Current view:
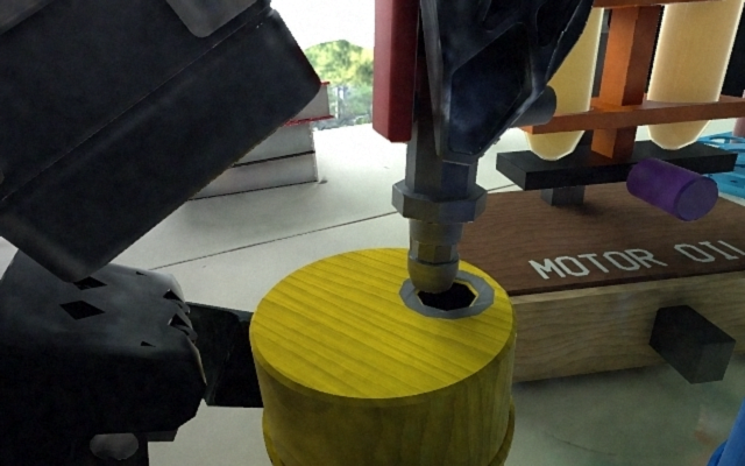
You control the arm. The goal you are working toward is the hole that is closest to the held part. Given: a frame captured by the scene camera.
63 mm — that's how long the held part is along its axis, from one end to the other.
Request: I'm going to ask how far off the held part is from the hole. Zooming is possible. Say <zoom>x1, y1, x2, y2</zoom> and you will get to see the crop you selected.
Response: <zoom>330, 90, 560, 320</zoom>
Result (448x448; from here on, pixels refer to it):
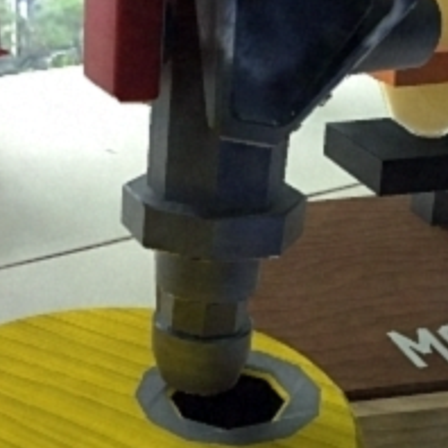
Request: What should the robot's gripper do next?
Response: Tilt the held part's top 4.3° left and 2.1° closer to the camera, pivoting on its lower end. Move the held part 3.6 mm right and 0.6 mm closer to the camera. Then push it straight in.
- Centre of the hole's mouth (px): (227, 392)
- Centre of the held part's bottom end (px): (197, 376)
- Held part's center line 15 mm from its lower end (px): (207, 263)
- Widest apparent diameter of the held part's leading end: 85 px
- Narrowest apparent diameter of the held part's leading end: 41 px
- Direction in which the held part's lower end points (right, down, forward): [-0.02, 0.92, 0.39]
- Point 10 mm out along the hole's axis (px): (228, 319)
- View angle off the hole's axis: 57.6°
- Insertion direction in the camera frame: [0.06, 0.91, 0.42]
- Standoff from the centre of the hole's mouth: 1.8 mm
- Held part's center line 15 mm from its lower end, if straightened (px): (197, 264)
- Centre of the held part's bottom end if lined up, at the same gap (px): (227, 379)
